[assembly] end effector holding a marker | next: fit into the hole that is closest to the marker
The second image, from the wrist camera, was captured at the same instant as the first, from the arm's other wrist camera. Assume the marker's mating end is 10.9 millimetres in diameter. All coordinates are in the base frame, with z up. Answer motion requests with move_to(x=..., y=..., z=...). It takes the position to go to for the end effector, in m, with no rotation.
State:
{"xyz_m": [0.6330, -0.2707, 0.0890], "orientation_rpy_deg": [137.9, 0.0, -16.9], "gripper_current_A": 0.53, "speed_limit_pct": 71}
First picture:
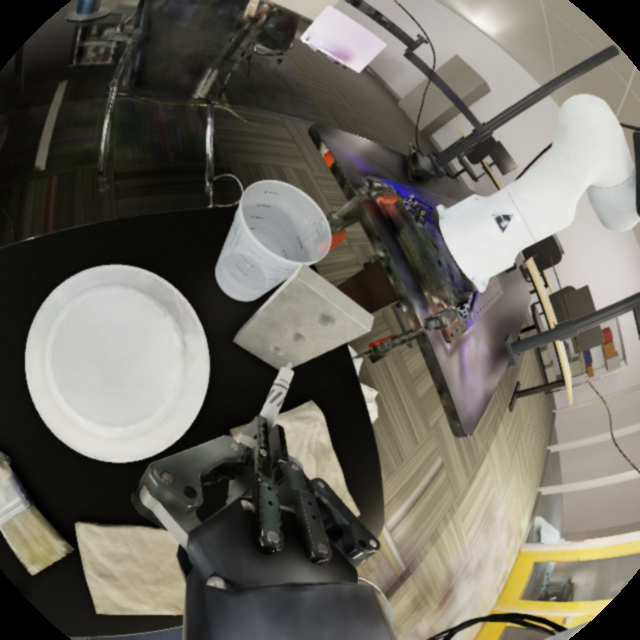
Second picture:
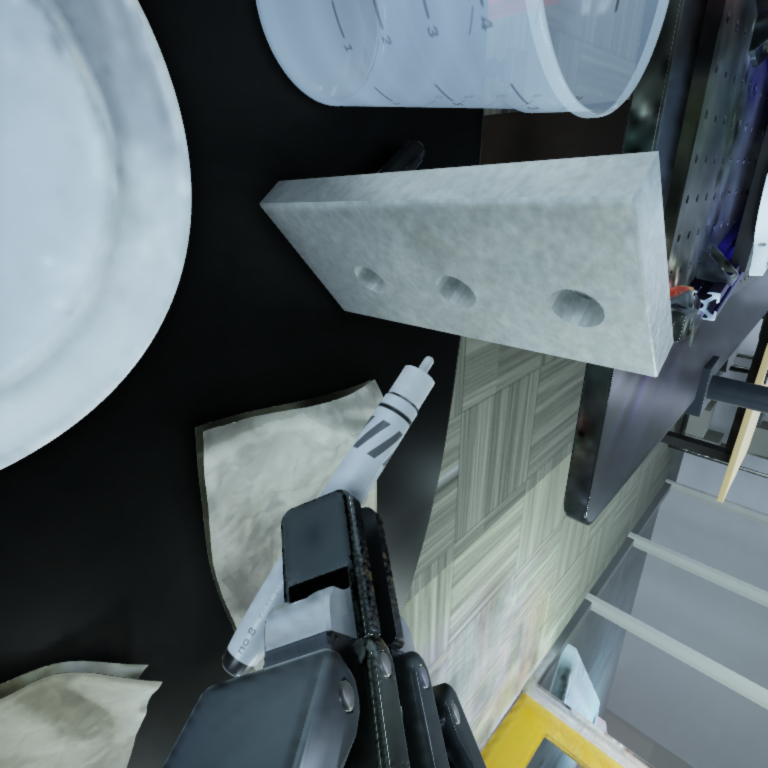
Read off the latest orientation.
[137.9, 0.0, -16.9]
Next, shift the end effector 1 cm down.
move_to(x=0.6330, y=-0.2707, z=0.0790)
